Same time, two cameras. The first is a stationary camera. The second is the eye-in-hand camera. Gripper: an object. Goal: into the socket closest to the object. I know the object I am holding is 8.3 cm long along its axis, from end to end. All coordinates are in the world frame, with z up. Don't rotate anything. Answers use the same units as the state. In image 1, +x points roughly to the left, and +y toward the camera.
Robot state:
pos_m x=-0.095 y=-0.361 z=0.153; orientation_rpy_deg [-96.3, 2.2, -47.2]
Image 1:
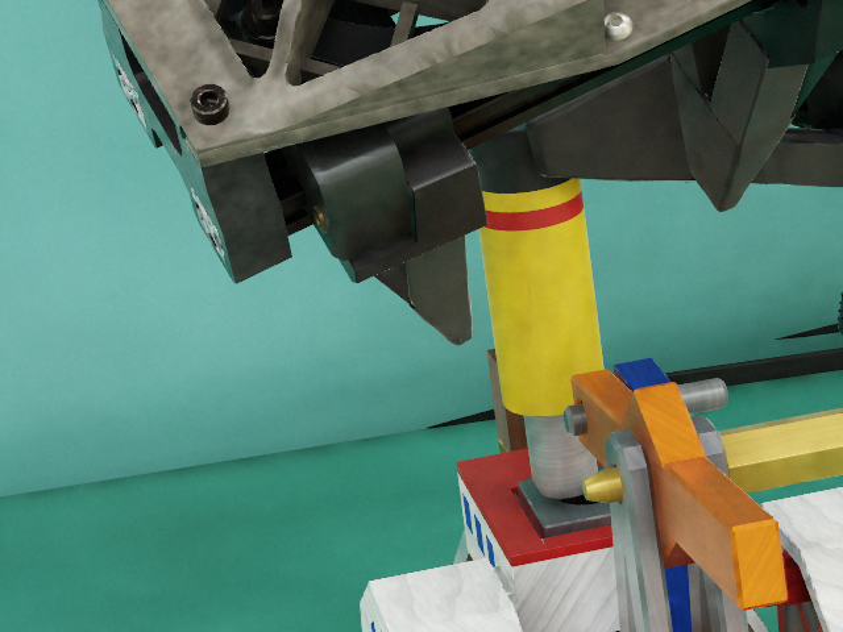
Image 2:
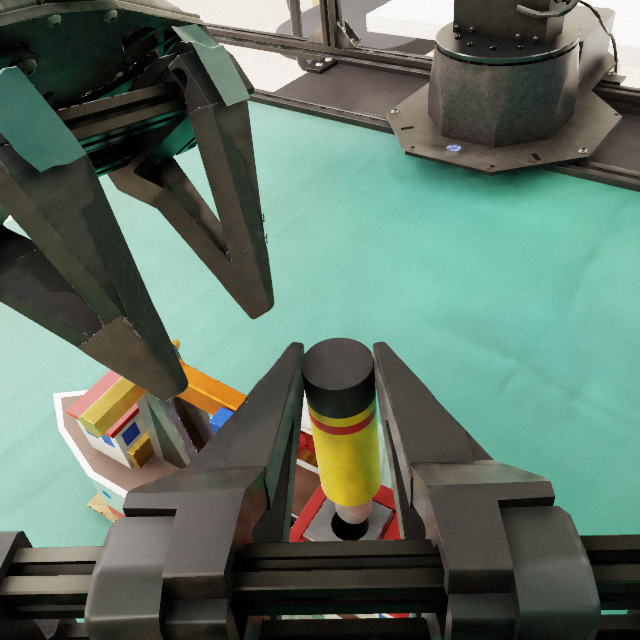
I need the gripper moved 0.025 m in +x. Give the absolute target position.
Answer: x=-0.070 y=-0.361 z=0.153
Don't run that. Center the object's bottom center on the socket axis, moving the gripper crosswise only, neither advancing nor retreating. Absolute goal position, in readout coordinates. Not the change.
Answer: x=-0.099 y=-0.362 z=0.153
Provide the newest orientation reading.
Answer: [-96.3, 2.2, -47.2]
